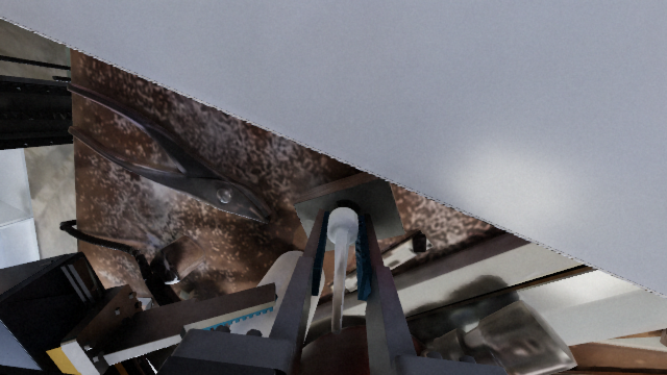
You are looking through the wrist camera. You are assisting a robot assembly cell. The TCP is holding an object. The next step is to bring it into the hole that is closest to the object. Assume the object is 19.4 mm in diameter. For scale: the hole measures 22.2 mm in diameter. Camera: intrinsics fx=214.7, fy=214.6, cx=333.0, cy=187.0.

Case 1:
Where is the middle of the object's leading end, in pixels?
[343, 220]

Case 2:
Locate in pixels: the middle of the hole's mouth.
[345, 215]

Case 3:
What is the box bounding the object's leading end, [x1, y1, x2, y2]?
[328, 206, 358, 233]

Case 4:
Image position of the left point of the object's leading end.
[328, 216]

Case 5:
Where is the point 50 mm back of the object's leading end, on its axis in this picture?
[339, 282]

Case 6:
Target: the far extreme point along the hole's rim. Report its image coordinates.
[341, 229]

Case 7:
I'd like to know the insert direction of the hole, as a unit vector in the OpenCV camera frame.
[0.18, -0.31, 0.93]

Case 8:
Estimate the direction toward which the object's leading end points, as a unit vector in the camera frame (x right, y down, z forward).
[0.08, -0.37, 0.93]

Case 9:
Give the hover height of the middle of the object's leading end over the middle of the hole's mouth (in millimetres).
6.8 mm

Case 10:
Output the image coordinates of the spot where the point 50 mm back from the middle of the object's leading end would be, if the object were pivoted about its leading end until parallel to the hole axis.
[326, 275]

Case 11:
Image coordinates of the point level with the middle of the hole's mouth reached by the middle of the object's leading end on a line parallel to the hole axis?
[345, 215]

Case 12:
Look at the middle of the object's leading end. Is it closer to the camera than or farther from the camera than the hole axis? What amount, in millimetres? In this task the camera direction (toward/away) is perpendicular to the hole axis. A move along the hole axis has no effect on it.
Farther, 0.6 mm

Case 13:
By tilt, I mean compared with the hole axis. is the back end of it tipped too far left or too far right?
right

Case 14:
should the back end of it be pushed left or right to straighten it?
left

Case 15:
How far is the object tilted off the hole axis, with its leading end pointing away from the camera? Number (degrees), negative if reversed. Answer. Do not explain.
-2

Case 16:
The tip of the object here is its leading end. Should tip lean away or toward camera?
away
